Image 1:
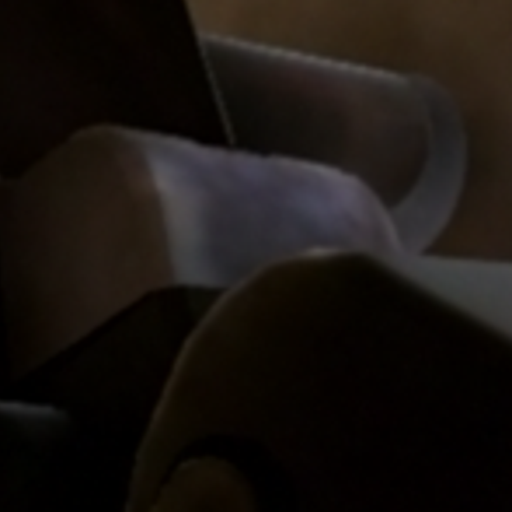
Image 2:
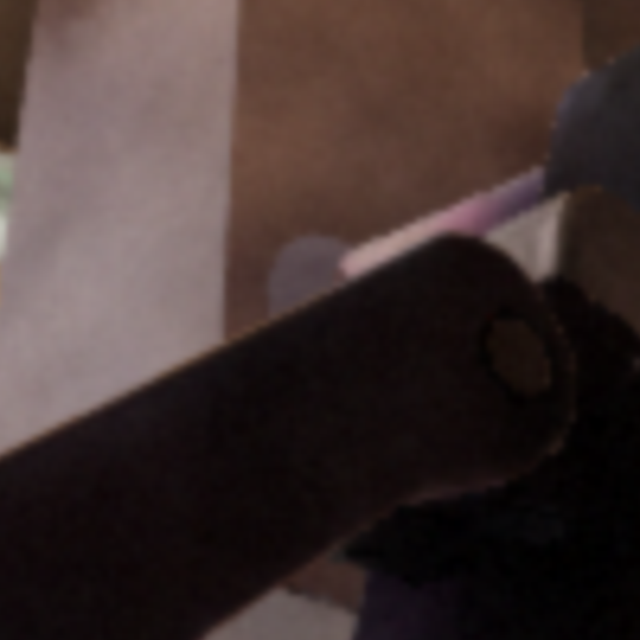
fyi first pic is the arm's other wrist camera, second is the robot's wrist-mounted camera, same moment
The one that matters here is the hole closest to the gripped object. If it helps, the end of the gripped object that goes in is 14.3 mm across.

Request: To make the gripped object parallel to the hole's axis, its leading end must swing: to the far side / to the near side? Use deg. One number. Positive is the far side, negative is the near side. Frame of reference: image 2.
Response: -6

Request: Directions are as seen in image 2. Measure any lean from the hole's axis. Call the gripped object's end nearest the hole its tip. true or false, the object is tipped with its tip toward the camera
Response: false

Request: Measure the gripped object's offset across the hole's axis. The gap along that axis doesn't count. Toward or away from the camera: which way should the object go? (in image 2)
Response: Toward the camera

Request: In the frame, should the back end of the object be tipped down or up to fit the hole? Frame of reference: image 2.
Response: up

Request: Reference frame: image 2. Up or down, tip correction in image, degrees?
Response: Down 5°
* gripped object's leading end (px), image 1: (378, 144)
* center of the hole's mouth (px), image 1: (389, 171)
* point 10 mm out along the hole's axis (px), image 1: (316, 153)
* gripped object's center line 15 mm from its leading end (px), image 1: (269, 129)
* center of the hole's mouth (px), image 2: (347, 331)
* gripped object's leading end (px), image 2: (380, 318)
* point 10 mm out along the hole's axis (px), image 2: (421, 292)
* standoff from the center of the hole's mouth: 2.4 mm
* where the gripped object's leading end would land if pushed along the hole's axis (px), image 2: (363, 328)
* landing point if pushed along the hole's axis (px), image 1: (395, 148)

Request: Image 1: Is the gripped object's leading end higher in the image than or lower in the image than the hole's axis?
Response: higher

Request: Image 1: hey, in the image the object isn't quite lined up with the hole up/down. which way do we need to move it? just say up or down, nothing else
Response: down
